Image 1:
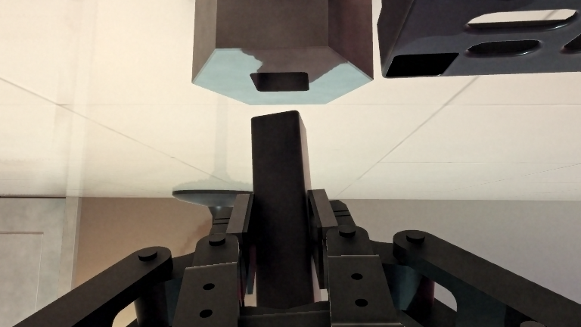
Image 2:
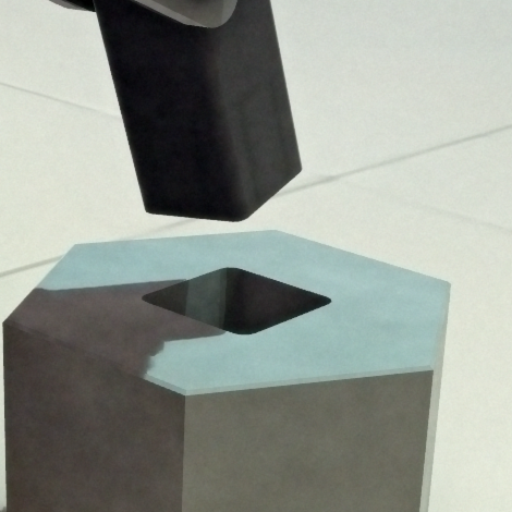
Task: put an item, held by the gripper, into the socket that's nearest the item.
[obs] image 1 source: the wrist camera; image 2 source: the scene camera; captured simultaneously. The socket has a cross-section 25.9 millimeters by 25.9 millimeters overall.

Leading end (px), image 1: (279, 124)
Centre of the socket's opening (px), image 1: (280, 82)
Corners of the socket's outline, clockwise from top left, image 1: (248, 72), (307, 71), (309, 91), (257, 91)
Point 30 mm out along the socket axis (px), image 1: (280, 145)
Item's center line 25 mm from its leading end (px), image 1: (282, 176)
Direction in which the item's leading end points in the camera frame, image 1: [-0.06, -0.92, 0.39]
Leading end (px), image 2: (224, 190)
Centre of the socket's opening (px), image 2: (236, 299)
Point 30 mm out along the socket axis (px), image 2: (244, 136)
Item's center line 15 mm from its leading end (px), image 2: (206, 110)
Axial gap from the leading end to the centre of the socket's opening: 21.2 mm
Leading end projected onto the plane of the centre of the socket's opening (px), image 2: (219, 305)
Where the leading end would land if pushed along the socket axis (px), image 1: (280, 79)

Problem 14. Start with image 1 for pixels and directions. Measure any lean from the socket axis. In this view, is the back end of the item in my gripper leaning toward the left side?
No

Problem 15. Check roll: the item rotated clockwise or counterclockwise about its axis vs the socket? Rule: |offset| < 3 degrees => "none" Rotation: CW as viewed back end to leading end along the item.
Counterclockwise

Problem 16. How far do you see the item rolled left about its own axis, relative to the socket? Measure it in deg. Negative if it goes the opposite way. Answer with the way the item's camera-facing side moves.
+8

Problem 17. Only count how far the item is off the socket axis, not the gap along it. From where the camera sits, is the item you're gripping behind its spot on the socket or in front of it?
In front

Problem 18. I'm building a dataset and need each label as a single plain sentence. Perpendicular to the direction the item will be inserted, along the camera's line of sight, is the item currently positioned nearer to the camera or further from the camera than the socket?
It is positioned nearer to the camera.

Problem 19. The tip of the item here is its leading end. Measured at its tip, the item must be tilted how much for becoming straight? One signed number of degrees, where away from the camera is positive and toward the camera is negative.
-15°

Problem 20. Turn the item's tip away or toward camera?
toward
